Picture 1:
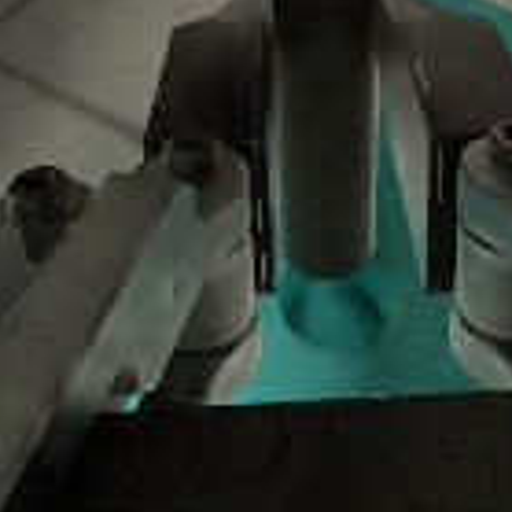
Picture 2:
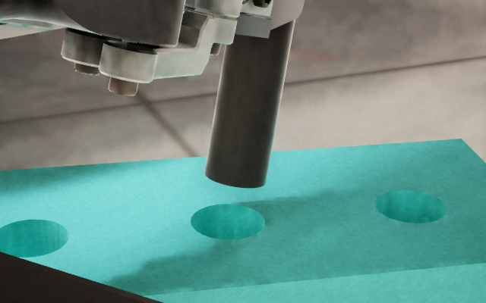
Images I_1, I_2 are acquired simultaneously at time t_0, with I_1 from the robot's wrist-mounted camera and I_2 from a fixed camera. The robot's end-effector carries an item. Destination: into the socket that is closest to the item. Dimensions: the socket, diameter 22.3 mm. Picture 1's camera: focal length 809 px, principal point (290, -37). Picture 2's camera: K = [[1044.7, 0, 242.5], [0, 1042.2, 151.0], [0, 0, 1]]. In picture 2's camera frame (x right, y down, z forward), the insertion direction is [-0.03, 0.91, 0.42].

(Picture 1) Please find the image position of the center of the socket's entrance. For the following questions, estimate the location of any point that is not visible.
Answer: (332, 294)
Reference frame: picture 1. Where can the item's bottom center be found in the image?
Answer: (326, 242)
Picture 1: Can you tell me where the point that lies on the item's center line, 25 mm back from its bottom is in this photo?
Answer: (325, 144)
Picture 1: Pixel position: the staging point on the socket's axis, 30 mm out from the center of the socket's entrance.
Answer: (331, 212)
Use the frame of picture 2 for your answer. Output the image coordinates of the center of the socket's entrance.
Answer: (227, 221)
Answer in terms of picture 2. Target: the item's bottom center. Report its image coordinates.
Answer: (235, 178)
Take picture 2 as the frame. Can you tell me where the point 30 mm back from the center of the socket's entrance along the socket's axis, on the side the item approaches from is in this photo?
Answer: (230, 130)
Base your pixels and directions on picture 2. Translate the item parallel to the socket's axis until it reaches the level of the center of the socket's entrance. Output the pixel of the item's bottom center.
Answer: (234, 215)
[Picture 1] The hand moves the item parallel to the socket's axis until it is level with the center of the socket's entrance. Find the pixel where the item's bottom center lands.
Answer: (327, 274)
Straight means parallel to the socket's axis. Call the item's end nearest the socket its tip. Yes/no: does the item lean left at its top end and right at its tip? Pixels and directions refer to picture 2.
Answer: no
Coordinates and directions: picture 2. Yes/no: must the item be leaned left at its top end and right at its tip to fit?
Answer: yes
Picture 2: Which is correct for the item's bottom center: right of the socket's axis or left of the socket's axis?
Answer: right
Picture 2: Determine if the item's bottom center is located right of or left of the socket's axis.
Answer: right
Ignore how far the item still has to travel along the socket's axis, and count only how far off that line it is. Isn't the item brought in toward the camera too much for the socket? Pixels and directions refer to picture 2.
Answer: No
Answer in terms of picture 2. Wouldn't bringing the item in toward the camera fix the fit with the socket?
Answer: Yes
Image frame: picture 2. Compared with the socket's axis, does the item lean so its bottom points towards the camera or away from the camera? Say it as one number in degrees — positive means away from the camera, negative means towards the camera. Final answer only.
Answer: -10
